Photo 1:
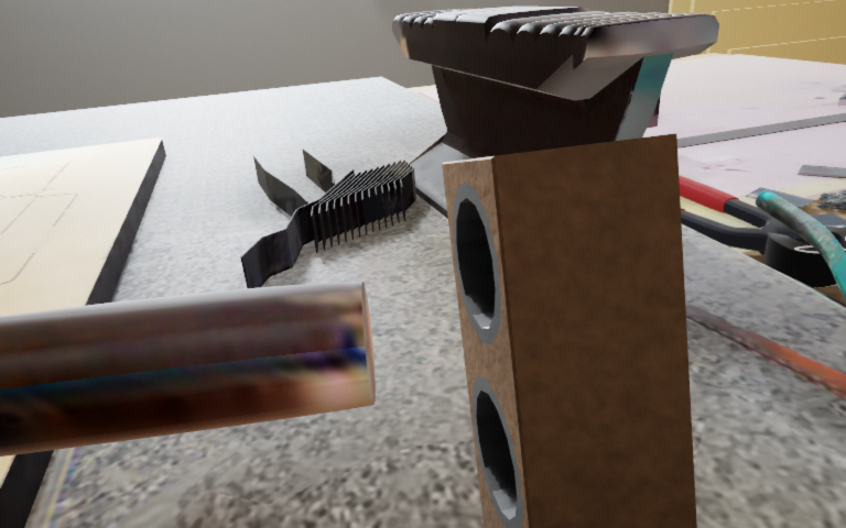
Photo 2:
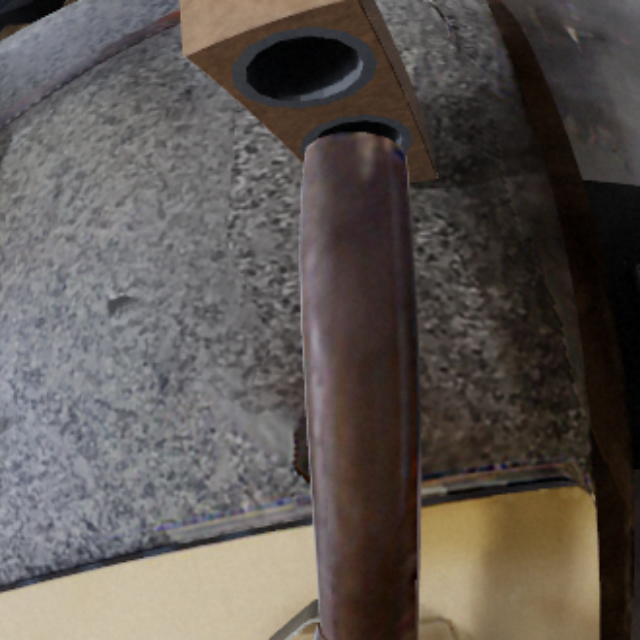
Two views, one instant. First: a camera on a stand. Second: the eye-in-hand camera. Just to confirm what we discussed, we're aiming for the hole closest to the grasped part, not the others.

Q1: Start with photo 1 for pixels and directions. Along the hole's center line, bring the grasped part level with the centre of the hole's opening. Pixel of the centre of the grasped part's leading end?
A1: [487, 321]

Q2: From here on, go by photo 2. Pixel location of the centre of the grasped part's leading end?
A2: [355, 155]

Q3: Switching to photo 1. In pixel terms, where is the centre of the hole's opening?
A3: [473, 263]

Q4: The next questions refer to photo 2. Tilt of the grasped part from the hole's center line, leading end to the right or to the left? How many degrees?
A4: Right, 6°

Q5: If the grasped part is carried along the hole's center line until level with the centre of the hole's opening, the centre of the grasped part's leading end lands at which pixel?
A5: [341, 87]

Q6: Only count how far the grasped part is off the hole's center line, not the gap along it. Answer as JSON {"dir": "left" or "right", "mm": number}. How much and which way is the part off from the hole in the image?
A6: {"dir": "right", "mm": 8.5}

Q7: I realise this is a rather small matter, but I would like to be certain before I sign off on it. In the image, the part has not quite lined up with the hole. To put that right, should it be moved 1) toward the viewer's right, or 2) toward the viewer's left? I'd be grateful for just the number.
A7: 2

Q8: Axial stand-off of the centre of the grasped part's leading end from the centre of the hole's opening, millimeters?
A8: 25.2 mm

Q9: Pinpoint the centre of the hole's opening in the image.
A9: [304, 70]

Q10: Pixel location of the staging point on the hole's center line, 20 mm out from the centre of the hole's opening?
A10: [314, 124]

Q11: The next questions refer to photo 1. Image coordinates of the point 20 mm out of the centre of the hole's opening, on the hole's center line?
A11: [384, 277]

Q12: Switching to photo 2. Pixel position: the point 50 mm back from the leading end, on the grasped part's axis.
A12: [359, 328]

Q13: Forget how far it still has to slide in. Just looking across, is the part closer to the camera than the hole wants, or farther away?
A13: farther away

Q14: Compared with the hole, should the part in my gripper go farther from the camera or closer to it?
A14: It should go closer to the camera.

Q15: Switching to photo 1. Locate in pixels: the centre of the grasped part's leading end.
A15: [370, 341]

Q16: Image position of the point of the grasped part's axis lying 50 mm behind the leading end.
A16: [123, 368]

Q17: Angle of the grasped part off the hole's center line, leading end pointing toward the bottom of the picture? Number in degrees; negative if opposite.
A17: 3

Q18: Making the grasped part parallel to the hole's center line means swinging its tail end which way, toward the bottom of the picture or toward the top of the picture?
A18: Down

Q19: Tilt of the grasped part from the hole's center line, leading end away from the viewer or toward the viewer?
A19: Toward

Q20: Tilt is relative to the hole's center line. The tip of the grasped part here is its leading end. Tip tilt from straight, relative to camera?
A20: 6° toward the camera.

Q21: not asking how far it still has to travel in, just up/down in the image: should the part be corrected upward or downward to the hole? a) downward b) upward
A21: b
